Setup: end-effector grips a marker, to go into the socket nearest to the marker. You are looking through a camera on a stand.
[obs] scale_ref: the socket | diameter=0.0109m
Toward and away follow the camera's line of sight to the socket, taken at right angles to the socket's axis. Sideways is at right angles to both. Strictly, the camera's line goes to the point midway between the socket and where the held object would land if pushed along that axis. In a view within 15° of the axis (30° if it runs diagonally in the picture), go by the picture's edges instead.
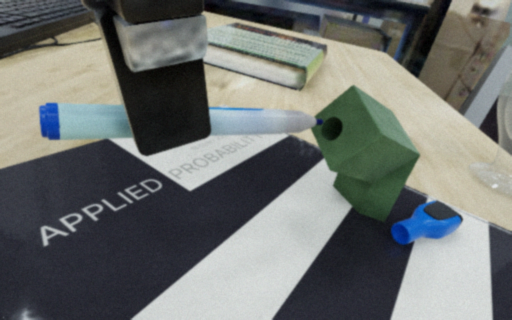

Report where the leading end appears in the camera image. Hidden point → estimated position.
[322, 121]
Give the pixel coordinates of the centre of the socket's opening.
[331, 128]
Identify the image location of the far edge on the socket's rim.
[322, 124]
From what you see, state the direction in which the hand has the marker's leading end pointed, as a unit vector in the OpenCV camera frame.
[0.84, -0.06, 0.54]
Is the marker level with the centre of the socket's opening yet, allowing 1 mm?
No
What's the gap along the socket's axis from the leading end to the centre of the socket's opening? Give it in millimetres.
11.2 mm
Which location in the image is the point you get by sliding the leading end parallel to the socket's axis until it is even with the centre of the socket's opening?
[336, 128]
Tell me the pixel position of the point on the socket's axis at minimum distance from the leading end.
[317, 122]
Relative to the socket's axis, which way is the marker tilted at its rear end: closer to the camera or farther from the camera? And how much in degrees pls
Farther, 4.5 degrees
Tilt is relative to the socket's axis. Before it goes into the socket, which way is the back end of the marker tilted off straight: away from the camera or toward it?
The back end is tilted 4.5° away from the camera.
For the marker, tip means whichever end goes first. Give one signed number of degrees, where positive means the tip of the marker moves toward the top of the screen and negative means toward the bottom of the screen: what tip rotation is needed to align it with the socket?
-17.5
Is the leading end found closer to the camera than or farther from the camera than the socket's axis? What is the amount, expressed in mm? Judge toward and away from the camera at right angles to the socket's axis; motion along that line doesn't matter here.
Closer, 2.4 mm
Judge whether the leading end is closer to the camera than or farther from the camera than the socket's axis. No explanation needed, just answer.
Closer
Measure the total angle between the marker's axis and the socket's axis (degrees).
18.0 degrees
